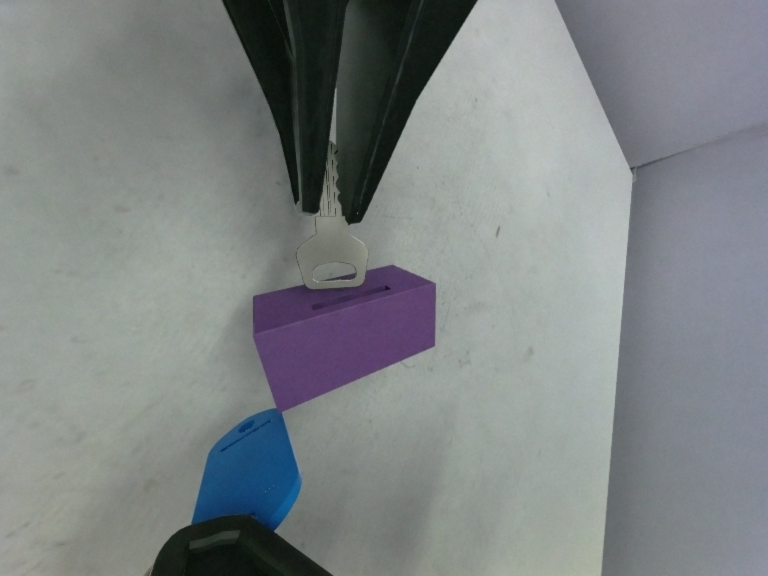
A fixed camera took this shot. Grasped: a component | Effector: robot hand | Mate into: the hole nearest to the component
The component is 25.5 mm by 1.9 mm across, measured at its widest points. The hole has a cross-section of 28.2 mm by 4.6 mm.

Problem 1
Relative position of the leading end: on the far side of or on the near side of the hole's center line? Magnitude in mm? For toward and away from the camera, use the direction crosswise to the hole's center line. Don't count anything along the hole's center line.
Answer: far side, 7.3 mm

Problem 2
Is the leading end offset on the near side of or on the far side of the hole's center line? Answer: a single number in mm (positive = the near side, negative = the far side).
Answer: -7.3

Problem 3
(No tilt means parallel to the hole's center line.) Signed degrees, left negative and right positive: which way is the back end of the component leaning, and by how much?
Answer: +5°

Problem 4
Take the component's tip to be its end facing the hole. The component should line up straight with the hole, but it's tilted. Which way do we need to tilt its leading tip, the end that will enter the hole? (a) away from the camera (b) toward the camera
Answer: a

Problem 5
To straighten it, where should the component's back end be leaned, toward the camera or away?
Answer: It should be leaned toward the camera.

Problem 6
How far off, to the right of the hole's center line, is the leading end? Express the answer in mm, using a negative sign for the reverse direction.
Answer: -5.5

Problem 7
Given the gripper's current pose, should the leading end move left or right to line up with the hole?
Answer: right

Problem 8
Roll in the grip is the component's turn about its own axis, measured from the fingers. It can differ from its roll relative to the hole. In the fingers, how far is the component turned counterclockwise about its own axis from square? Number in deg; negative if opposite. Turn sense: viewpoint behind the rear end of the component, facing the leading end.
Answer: -15

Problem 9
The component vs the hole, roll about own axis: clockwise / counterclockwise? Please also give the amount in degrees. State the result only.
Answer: clockwise, 12°

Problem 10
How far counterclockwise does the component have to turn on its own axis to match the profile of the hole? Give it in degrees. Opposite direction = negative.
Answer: 12

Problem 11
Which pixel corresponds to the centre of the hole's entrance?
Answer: [352, 296]

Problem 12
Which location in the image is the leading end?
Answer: [335, 288]

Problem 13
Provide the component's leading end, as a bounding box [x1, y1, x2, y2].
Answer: [306, 285, 363, 290]

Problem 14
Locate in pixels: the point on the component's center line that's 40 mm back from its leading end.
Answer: [328, 172]

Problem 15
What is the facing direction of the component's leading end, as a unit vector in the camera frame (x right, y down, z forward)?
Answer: [0.03, 0.99, 0.15]

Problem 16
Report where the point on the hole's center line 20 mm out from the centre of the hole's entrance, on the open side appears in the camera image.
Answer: [345, 238]

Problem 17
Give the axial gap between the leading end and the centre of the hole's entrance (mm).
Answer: 1.3 mm

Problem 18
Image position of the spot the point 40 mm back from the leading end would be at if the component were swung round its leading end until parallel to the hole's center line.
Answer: [315, 165]
